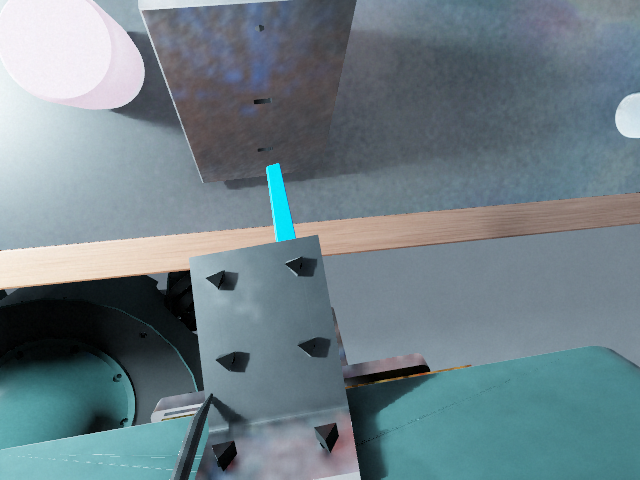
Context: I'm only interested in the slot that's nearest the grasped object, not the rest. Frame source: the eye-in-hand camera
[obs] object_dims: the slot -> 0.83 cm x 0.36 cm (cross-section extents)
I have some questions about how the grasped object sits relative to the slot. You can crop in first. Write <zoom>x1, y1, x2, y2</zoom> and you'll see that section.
<zoom>180, 40, 360, 220</zoom>
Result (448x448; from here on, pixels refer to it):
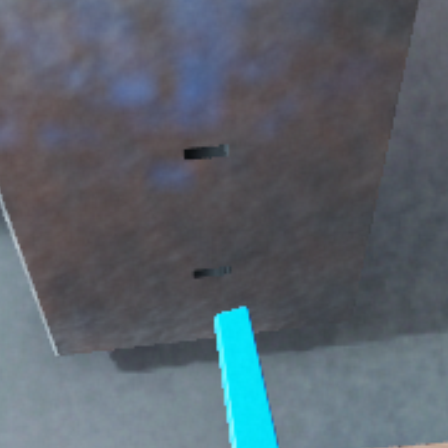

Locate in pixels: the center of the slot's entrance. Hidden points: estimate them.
(206, 152)

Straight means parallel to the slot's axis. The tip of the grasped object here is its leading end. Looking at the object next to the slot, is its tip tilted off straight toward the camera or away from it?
Its tip is tilted off toward the camera.

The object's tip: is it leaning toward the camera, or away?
toward

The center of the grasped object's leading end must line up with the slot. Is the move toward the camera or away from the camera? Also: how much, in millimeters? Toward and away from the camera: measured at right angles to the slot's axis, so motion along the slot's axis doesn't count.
4 mm toward

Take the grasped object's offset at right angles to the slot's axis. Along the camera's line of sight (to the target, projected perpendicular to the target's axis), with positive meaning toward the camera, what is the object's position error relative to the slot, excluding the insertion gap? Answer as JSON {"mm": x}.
{"mm": -4}

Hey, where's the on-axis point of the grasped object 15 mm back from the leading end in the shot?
(245, 391)

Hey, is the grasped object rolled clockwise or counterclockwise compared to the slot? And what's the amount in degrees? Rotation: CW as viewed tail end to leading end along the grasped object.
9 deg clockwise

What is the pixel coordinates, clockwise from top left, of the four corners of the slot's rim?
(183, 148), (229, 144), (229, 156), (184, 160)

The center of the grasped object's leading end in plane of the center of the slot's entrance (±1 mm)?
no

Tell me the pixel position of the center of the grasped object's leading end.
(230, 310)

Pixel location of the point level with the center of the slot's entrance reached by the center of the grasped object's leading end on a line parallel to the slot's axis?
(207, 164)

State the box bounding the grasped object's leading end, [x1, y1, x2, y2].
[213, 306, 248, 313]
